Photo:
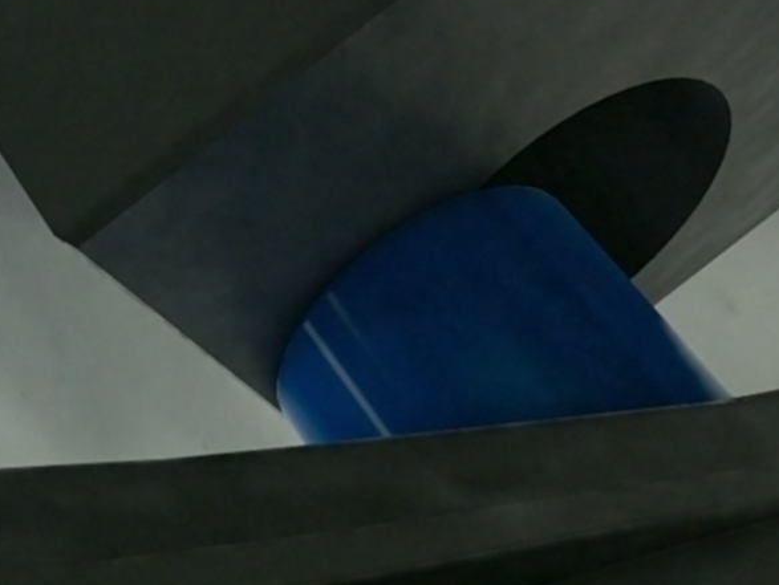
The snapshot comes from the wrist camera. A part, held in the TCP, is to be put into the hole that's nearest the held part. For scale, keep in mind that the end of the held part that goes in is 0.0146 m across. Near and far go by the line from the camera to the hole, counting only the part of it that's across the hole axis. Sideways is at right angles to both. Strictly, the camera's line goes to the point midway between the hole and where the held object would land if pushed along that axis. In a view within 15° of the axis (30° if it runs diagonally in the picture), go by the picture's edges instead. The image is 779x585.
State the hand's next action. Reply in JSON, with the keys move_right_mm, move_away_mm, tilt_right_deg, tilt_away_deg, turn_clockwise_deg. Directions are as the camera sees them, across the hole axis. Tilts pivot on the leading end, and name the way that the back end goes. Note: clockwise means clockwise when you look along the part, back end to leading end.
{"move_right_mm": 6.9, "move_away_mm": 3.3, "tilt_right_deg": 0, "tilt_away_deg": 1, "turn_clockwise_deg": 0}
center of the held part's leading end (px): (422, 308)
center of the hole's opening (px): (572, 229)
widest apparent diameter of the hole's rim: 402 px
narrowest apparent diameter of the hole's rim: 169 px
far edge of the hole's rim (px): (614, 293)
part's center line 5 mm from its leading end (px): (490, 398)
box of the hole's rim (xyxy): [404, 77, 731, 365]
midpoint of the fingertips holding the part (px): (567, 559)
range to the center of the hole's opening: 7.6 cm
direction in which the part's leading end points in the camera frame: [-0.55, -0.71, 0.44]
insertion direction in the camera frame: [-0.55, -0.71, 0.43]
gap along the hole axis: 0.1 mm
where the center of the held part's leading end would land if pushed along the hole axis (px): (420, 305)
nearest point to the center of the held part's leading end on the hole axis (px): (574, 231)
